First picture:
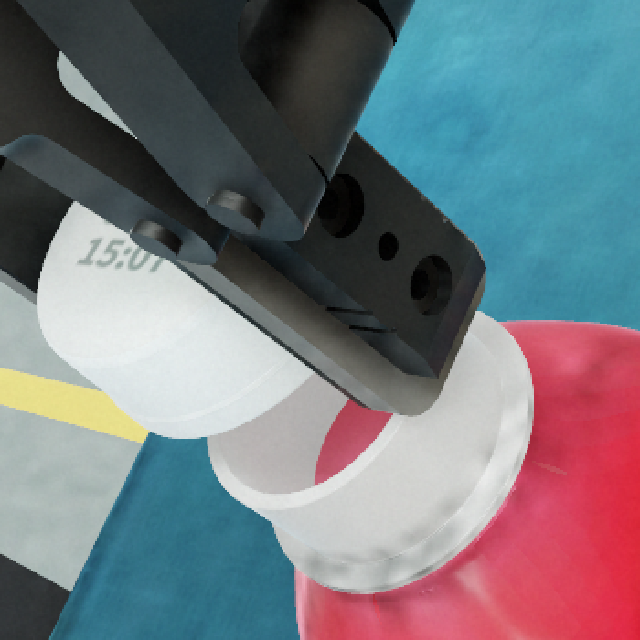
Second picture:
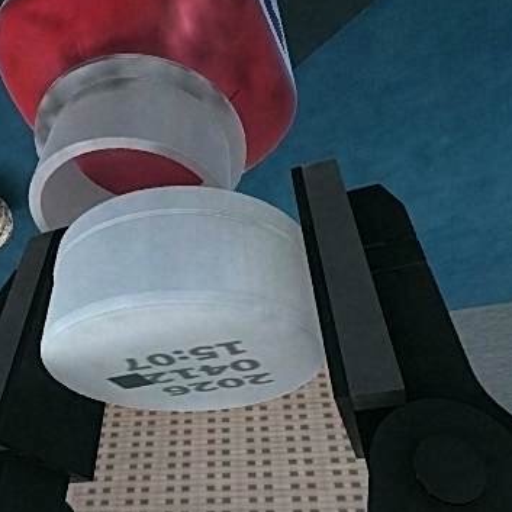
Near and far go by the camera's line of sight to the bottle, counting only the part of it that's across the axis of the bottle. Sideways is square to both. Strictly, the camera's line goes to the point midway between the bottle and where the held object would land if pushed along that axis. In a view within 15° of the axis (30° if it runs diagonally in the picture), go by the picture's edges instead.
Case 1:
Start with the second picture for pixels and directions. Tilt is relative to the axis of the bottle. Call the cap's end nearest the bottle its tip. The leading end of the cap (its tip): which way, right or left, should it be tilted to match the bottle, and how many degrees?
Right, 2°
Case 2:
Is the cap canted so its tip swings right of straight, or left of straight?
Left
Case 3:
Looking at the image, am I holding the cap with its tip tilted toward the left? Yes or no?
Yes
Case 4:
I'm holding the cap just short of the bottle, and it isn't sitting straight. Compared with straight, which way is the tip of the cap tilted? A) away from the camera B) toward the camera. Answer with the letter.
B
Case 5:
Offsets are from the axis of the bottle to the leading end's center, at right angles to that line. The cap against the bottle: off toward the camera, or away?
away
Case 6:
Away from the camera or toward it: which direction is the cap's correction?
Toward the camera.
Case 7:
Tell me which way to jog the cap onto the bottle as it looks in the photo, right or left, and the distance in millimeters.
Left, 9.9 millimeters
